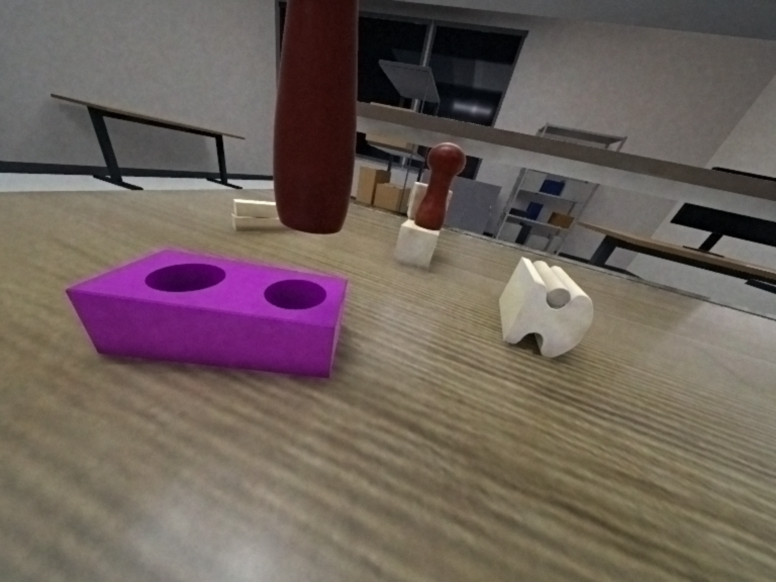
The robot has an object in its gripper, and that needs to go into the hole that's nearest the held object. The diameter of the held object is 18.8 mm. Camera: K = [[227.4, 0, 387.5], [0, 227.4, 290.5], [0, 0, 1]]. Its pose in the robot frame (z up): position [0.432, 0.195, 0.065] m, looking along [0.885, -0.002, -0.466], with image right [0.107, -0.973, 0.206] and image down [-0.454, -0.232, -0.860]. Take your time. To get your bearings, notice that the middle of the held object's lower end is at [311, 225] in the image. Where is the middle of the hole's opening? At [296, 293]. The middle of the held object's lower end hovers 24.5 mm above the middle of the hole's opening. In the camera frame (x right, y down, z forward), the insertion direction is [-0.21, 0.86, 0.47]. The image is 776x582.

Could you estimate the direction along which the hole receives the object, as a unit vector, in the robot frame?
[0.00, 0.00, -1.00]

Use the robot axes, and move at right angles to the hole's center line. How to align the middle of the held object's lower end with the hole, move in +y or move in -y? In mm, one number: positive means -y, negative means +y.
-5

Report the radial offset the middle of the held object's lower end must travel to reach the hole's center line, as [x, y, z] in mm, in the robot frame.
[2.0, 4.8, 0.0]

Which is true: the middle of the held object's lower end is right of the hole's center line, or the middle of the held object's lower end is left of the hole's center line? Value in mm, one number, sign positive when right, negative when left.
4

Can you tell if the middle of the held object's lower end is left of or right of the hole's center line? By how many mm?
right, 4 mm

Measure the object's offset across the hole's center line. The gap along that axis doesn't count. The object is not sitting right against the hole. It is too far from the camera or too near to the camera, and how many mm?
Too near to the camera, by 4 mm.

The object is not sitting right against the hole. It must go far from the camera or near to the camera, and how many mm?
Far from the camera, by 4 mm.

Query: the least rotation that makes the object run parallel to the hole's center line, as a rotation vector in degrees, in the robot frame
[-1, 1, 0]

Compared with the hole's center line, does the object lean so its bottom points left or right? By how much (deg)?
left, 1 degree

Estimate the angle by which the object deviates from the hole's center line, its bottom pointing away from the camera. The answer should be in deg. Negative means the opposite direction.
1

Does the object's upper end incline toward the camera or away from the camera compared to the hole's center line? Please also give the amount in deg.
toward, 1 degree

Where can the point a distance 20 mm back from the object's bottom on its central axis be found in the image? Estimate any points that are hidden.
[316, 141]

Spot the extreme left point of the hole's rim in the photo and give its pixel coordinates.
[264, 292]

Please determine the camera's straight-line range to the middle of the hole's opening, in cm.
8.2 cm

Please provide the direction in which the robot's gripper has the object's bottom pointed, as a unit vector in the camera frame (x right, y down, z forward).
[-0.22, 0.85, 0.48]

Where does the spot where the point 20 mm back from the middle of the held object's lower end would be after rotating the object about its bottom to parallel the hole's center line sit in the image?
[316, 141]

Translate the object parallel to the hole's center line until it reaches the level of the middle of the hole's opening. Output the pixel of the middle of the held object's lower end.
[308, 299]

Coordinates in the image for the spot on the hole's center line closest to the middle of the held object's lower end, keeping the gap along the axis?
[298, 219]

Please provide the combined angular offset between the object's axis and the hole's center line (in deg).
1 degree
